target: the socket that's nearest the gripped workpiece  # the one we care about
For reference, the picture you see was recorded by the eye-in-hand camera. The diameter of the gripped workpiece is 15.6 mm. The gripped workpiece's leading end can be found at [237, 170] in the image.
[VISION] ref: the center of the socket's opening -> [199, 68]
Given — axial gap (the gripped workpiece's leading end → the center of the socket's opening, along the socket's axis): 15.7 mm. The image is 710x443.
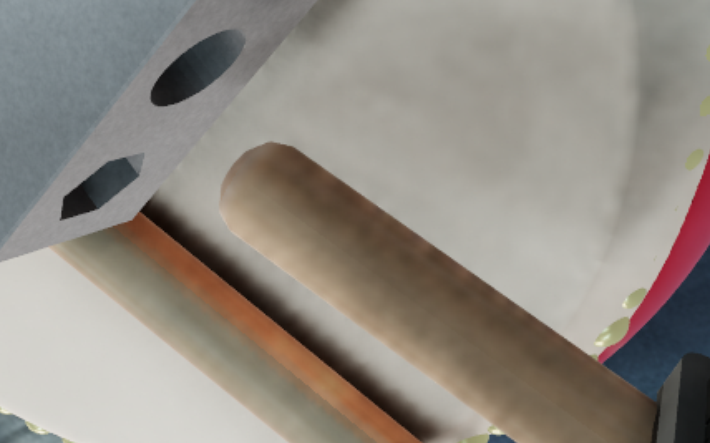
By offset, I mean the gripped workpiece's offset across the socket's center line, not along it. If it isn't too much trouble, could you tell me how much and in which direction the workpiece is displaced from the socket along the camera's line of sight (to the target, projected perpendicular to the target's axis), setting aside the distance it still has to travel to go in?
3.2 mm away from the camera
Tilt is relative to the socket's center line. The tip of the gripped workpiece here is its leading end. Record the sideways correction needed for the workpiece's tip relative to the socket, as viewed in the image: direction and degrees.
Right, 16°
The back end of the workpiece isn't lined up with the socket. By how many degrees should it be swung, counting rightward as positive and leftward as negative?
-16°
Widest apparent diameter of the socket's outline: 116 px
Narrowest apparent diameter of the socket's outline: 41 px
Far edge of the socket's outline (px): [210, 84]
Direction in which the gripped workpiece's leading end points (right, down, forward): [-0.81, -0.53, 0.23]
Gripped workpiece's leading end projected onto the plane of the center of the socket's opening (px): [177, 93]
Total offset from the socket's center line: 0.0058 m
